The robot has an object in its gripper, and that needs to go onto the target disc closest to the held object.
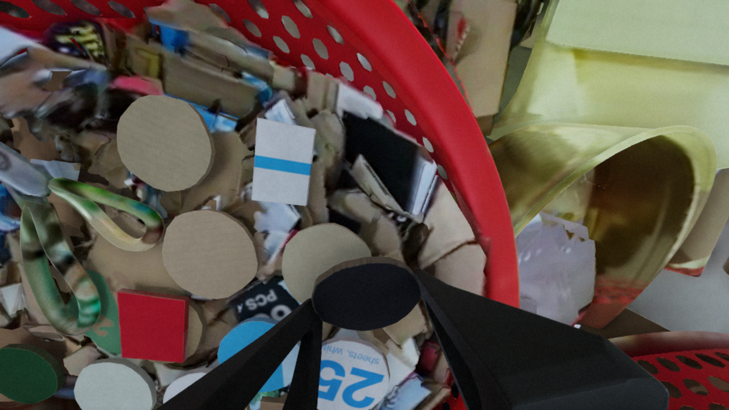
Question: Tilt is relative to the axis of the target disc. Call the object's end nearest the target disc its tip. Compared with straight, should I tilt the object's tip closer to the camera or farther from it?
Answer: Farther from the camera.

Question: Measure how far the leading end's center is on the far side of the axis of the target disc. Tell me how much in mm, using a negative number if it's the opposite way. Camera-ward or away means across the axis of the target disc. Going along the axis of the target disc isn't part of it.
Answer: -4

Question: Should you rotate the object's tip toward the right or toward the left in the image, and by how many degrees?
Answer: Toward the right, 6°

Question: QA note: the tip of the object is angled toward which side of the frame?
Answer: Left
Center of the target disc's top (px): [327, 269]
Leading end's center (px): [366, 294]
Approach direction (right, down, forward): [-0.03, -0.18, 0.98]
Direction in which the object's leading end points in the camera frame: [-0.08, -0.51, 0.85]
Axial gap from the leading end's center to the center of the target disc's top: 30 mm
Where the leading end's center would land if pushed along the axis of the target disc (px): [364, 267]
